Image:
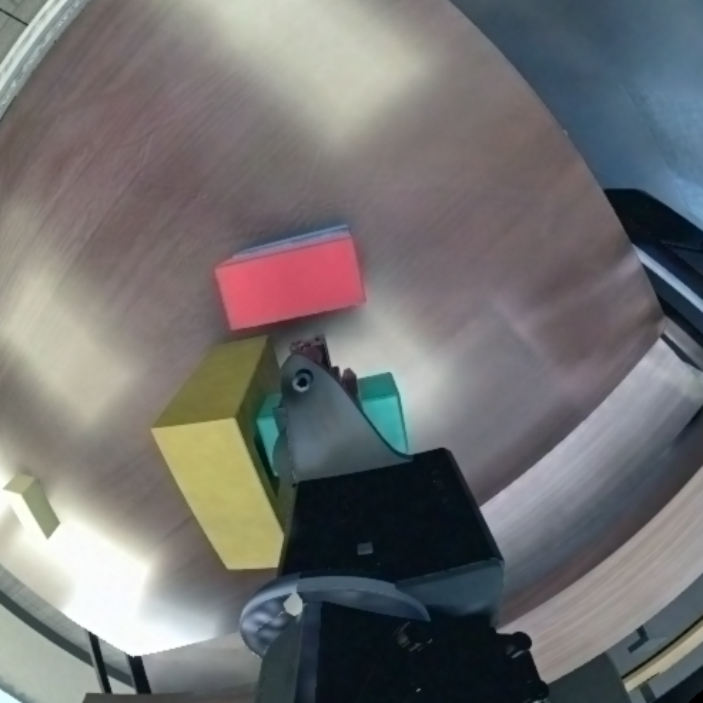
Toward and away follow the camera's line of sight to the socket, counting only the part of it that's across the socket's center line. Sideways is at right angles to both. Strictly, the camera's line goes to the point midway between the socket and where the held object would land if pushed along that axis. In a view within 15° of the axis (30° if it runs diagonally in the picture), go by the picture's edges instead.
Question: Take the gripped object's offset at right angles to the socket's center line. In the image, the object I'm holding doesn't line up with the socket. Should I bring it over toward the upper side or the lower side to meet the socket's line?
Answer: lower

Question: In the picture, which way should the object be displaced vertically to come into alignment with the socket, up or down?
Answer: Down

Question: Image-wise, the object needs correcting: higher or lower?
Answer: Lower
